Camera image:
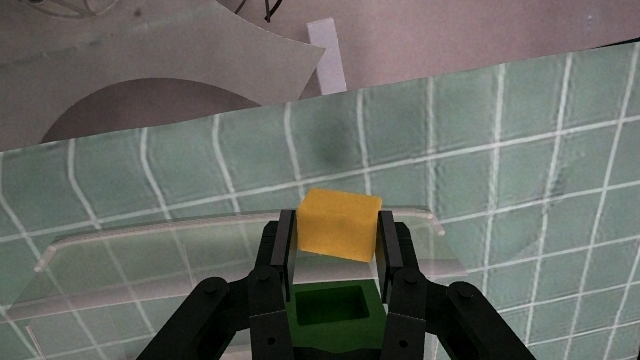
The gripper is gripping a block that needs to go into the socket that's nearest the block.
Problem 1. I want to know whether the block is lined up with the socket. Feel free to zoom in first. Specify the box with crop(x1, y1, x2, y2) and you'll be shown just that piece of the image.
crop(190, 160, 390, 360)
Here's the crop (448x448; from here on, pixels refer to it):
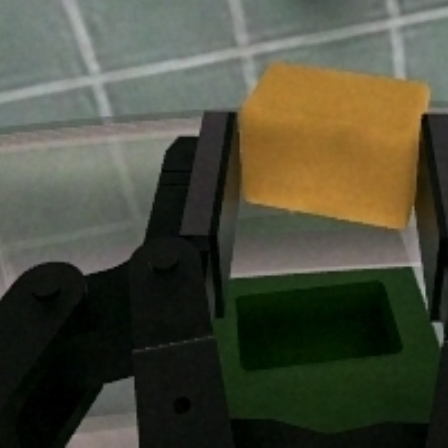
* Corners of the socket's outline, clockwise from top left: x=234, y=296, x=382, y=279, x=404, y=352, x=241, y=372
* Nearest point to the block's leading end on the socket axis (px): x=312, y=202
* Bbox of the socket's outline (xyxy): [234, 279, 404, 372]

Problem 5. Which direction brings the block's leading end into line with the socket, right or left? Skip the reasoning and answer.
Left

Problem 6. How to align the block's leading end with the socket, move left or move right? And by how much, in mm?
Left, 4.8 mm
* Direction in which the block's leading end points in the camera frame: [0.01, 0.89, 0.46]

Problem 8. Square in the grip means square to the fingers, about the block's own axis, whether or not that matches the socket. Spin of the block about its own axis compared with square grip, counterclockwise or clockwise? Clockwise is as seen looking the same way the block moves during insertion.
Clockwise

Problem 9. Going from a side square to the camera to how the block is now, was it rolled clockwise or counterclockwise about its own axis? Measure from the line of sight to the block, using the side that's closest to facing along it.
Clockwise
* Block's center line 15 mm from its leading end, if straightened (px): x=334, y=131
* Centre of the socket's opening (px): x=315, y=323
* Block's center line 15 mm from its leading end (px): x=335, y=130

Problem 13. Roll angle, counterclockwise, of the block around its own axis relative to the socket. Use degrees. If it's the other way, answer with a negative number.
-23.7

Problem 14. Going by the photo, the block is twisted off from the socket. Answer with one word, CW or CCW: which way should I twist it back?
CCW
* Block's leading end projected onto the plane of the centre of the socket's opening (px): x=336, y=307

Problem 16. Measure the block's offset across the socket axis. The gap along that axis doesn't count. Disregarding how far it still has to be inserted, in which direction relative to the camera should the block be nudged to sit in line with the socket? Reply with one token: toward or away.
toward

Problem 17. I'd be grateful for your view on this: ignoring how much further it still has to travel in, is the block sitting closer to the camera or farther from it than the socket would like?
farther
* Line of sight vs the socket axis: 44.2 degrees
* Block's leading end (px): x=334, y=188
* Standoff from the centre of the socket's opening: 35.3 mm
